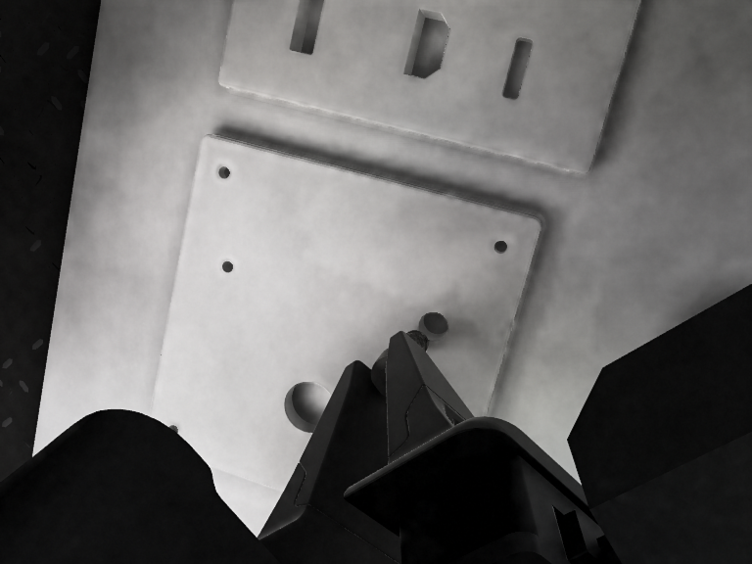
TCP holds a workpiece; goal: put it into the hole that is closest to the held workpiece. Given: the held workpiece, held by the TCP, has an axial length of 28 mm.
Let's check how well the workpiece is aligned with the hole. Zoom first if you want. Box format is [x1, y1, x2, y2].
[350, 280, 450, 380]
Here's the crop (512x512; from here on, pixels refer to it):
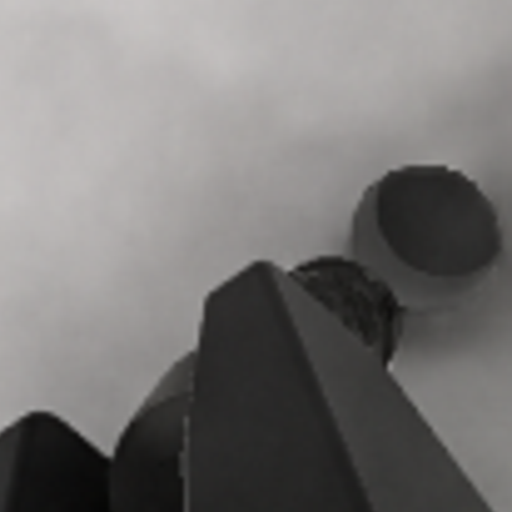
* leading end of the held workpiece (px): (336,318)
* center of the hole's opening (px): (425,238)
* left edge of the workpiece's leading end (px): (270,313)
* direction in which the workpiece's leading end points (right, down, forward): [0.27, -0.26, 0.93]
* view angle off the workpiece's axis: 24°
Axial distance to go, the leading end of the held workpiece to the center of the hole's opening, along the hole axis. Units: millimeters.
Unclear from nearly end-on: roughly 0 to 18 mm. A look from the side would settle it.
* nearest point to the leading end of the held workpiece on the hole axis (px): (420,245)
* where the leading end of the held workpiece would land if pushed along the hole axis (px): (342,309)
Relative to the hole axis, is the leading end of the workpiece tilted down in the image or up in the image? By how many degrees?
Unclear from this view: somewhere between 15° up and 19° down. A closer look or another angle would help.
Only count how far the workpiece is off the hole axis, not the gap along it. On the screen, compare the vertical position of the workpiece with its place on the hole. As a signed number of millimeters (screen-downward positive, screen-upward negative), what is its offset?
+4.7 mm
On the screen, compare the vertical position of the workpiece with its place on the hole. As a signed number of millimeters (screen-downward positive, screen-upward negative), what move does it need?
-4.7 mm
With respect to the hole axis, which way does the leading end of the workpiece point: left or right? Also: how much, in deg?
Can't tell exactly from this view: somewhere between 17° left and 17° right. I'd look again from closer, or from another side.
